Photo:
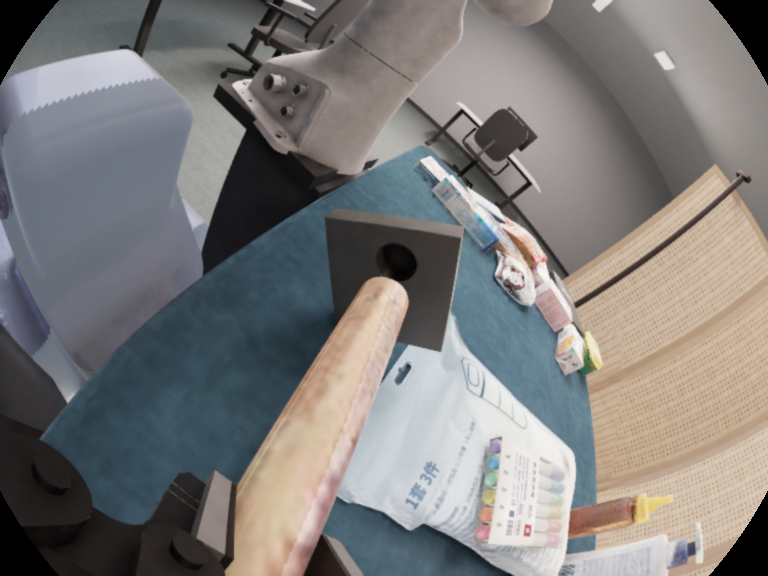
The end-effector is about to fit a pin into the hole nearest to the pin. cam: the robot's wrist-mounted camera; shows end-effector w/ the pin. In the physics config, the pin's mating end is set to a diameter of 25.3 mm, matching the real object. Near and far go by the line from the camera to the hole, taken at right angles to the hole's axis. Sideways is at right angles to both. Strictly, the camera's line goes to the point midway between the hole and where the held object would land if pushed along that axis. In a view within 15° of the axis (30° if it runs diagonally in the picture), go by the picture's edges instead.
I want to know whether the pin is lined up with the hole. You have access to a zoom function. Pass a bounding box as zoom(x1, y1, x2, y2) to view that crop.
zoom(230, 200, 520, 490)
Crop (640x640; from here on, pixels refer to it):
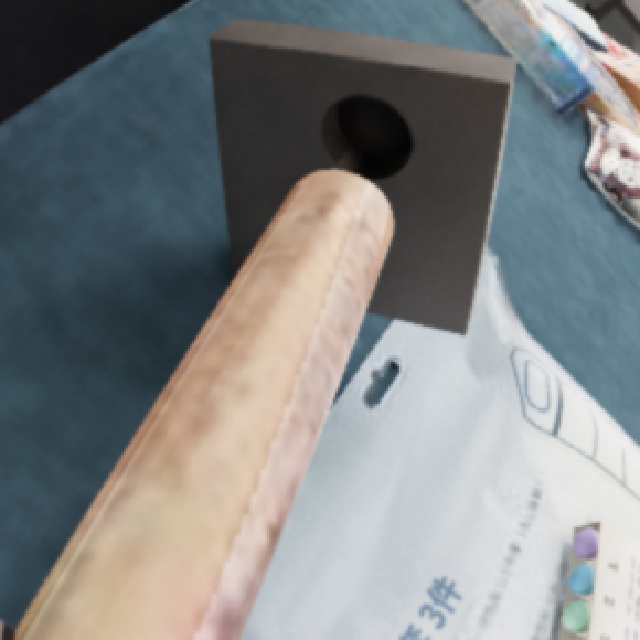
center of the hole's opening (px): x=366, y=138
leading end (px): x=342, y=213
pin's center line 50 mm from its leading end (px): x=268, y=363
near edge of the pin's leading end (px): x=366, y=175
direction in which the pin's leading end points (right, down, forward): [0.26, -0.49, 0.83]
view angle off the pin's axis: 35°
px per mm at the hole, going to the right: 3.5
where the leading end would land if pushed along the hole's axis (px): x=389, y=132
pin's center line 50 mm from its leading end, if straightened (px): x=248, y=371
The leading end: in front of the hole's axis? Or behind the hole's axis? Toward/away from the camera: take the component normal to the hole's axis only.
in front
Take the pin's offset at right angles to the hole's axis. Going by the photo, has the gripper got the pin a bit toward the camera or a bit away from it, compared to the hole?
A bit toward the camera, 5.9 mm.
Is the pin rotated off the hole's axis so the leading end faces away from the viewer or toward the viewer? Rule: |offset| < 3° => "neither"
away
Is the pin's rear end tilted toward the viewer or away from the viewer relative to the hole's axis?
toward
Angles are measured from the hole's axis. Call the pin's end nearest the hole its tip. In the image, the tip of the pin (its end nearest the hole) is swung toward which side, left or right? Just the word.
left
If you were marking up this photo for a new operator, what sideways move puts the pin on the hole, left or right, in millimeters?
Left, 4.8 mm
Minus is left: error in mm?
4.8 mm
